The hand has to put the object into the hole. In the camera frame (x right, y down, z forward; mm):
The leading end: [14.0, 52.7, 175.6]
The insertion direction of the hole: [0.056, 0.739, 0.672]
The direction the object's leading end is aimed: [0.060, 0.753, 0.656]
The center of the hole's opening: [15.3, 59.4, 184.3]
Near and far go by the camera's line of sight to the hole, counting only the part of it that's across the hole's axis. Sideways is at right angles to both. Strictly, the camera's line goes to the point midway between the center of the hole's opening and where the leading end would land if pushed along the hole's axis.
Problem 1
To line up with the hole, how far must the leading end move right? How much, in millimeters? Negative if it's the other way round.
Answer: 1
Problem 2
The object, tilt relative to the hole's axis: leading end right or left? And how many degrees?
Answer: 0 deg
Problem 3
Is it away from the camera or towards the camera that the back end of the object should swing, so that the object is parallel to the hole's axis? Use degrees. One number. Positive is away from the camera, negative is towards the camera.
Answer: -1
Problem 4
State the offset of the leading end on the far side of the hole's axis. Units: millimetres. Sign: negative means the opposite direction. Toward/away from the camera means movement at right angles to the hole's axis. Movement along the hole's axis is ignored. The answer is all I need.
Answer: -2
